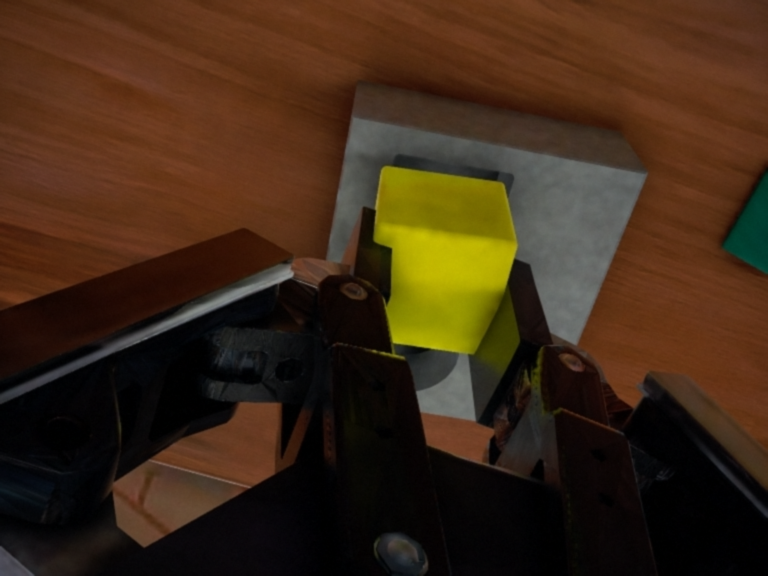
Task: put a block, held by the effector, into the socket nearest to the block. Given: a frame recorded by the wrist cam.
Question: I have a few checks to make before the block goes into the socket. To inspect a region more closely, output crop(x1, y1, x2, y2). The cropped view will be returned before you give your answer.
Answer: crop(320, 20, 610, 310)
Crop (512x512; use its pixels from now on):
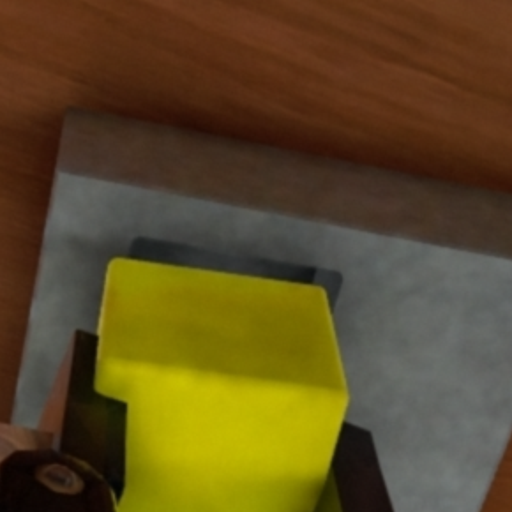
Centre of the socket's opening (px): (214, 349)
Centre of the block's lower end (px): (198, 365)
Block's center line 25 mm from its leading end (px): (201, 461)
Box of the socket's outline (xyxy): [92, 232, 345, 456]
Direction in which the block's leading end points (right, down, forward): [0.04, -0.53, 0.84]
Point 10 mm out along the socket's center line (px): (217, 382)
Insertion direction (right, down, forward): [0.02, -0.53, 0.85]
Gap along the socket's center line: 0.0089 m
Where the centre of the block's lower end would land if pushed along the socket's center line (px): (196, 336)

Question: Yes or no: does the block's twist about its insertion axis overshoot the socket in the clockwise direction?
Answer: No

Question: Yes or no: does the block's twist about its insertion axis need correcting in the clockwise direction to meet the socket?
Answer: Yes

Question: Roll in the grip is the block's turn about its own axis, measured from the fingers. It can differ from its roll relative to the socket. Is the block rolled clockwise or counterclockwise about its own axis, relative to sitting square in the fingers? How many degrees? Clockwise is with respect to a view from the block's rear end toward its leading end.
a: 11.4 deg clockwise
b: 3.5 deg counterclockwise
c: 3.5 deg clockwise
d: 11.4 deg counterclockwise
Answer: d

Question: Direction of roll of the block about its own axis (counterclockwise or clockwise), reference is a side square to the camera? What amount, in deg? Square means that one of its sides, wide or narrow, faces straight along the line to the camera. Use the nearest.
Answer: Clockwise, 12.1 deg

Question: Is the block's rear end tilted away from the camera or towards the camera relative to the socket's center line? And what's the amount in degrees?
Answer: Away, 0.1 deg

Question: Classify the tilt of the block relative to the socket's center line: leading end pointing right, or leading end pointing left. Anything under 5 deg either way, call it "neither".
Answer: neither

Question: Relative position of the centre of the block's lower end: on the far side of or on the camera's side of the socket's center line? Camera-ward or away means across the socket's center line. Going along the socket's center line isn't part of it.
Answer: Camera's side

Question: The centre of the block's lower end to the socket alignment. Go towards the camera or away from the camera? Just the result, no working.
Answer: Away
